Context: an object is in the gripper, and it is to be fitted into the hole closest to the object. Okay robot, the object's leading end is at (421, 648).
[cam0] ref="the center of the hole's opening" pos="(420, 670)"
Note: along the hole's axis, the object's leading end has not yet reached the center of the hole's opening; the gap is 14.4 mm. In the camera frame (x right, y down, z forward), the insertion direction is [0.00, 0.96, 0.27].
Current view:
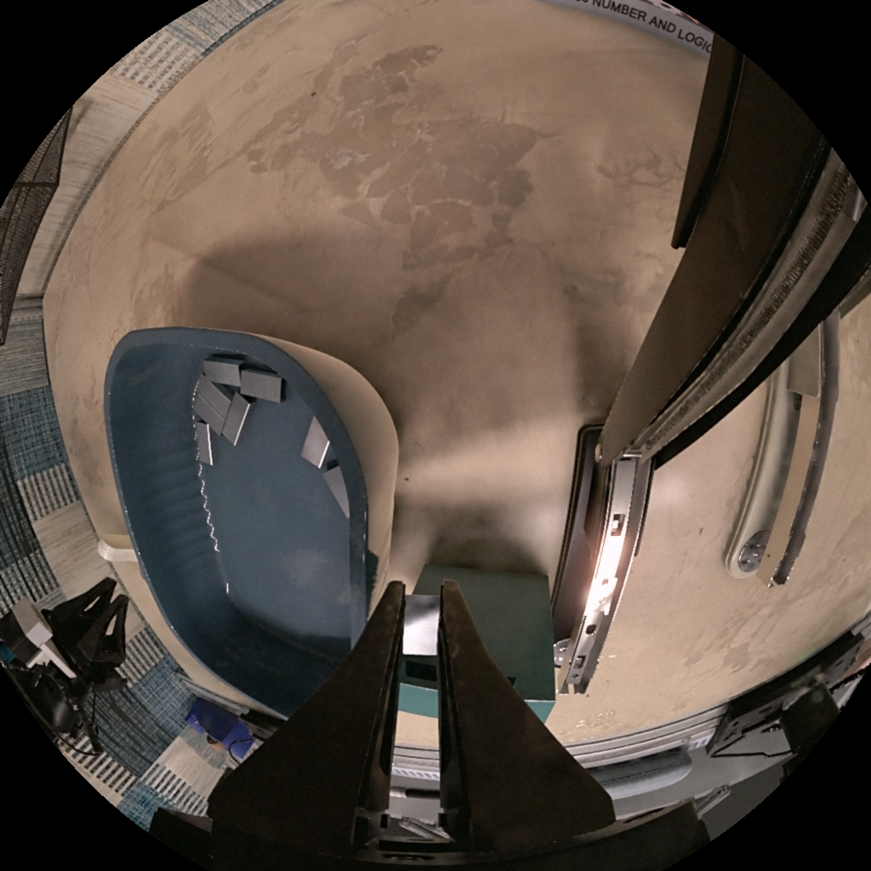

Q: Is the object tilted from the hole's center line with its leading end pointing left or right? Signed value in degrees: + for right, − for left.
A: -4
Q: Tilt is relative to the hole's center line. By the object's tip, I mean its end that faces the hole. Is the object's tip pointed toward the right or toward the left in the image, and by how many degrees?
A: Toward the left, 4°
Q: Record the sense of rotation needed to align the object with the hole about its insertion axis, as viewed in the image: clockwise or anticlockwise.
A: clockwise
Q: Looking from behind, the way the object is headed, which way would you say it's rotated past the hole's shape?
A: Counterclockwise.
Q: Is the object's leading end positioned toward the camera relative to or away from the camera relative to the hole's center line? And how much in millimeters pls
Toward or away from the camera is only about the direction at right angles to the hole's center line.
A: Away, 0.1 mm
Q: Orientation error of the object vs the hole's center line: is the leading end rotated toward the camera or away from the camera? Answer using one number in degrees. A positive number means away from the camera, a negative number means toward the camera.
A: -5
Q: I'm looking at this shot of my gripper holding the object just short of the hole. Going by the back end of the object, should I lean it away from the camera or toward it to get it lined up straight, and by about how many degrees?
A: Toward the camera, 5°
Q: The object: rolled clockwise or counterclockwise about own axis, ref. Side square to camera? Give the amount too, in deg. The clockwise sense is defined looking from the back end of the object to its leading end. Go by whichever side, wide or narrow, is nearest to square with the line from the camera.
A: Counterclockwise, 1 degree
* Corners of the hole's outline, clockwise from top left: (404, 659), (441, 666), (437, 682), (399, 674)
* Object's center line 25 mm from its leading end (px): (423, 593)
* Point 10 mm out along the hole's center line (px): (419, 655)
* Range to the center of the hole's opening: 13.6 cm
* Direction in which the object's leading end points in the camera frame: [-0.05, 0.98, 0.18]
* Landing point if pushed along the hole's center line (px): (422, 670)
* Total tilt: 6 degrees
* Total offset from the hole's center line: 0.7 mm
